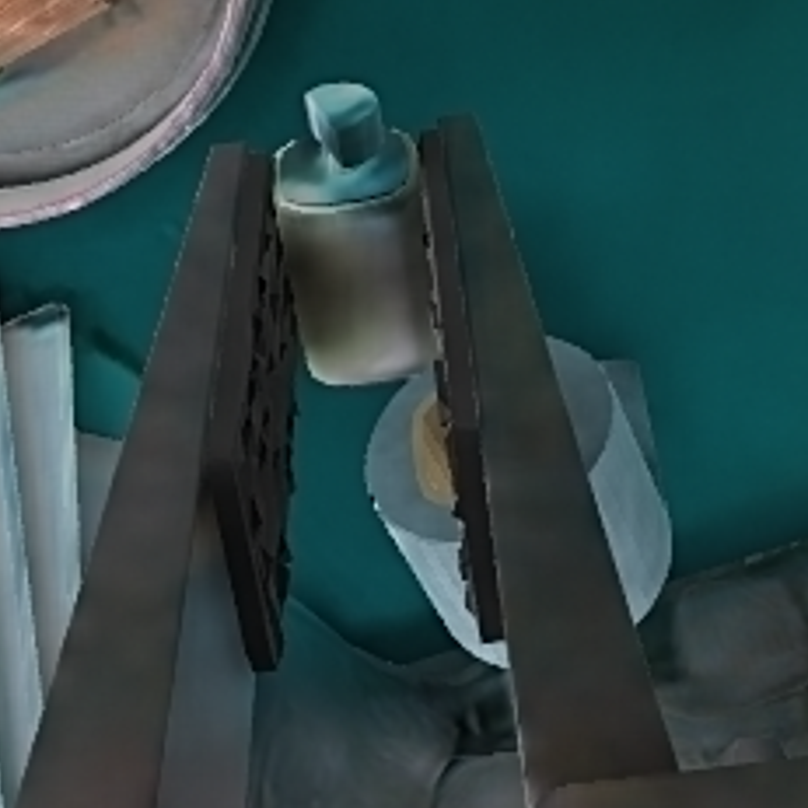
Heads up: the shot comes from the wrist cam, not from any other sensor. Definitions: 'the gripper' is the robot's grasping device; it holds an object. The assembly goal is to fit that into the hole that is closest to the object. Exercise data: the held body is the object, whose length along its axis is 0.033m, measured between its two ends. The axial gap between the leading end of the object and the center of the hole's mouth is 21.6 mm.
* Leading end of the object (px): (375, 347)
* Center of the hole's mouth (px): (486, 430)
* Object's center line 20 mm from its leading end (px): (351, 205)
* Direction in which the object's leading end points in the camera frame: [0.11, 0.85, 0.52]
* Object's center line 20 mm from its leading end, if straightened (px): (304, 219)
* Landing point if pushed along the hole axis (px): (442, 468)
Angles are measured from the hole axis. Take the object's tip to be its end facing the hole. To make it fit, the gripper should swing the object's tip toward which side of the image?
Right
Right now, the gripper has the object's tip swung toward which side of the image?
Left
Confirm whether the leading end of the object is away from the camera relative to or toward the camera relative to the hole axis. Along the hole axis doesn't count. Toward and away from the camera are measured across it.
Toward
